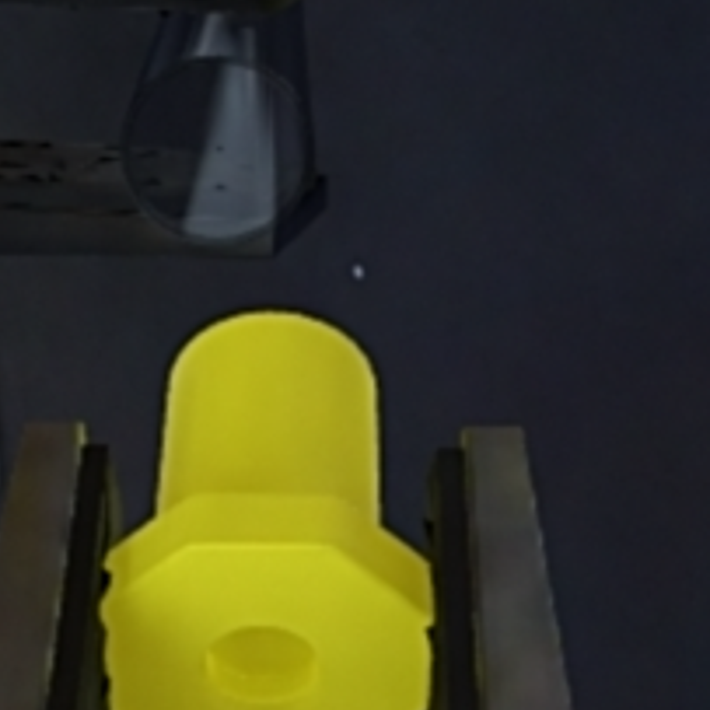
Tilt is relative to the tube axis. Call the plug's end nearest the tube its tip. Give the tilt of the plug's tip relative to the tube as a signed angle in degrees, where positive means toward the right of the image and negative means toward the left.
+2°
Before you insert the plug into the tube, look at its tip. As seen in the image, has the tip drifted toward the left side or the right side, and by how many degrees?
The right side, 2 degrees
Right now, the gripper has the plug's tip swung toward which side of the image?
Right
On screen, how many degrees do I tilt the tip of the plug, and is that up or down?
24°, down
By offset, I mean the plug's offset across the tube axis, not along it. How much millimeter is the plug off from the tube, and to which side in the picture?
5.3 mm to the right
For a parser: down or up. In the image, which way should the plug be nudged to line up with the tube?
up
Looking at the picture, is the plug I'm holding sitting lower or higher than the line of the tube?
lower
